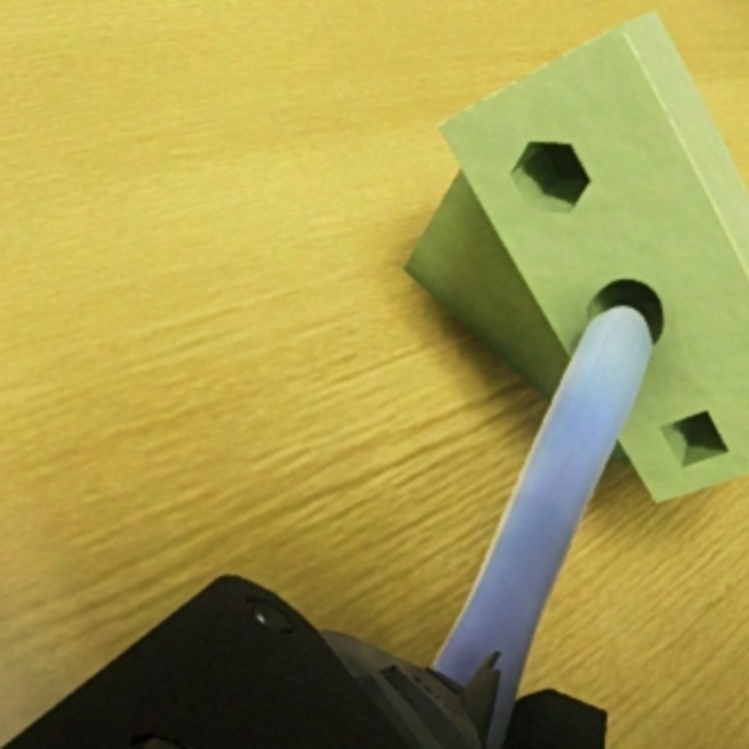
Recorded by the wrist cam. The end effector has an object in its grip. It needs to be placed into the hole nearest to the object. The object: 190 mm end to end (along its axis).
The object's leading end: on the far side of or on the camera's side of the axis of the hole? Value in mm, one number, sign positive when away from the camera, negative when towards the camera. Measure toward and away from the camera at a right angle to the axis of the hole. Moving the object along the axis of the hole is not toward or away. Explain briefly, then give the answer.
Leading end at (623, 329), hole at (626, 316)
Gap along the axis ≈ 1.5 mm
Pushed straight in, it lands at (624, 326)
Its miss has a component of 9.8 px away from the camera
Scale that way ≈ 4.11 px/mm
Offset = 9.8 / 4.11 = 2.4 mm
Final answer: 2.4

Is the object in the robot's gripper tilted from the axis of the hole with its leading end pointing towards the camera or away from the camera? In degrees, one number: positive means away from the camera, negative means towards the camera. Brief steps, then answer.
If it were straight, the object would be seen about 28° from end-on
It's seen about 35° from end-on
Its rear end leans 35 - 28 = 7° away from the camera, so its leading end points towards the camera
Final answer: -7

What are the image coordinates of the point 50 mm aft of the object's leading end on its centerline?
(556, 489)

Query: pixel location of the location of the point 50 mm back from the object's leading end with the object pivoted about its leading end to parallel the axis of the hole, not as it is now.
(567, 462)
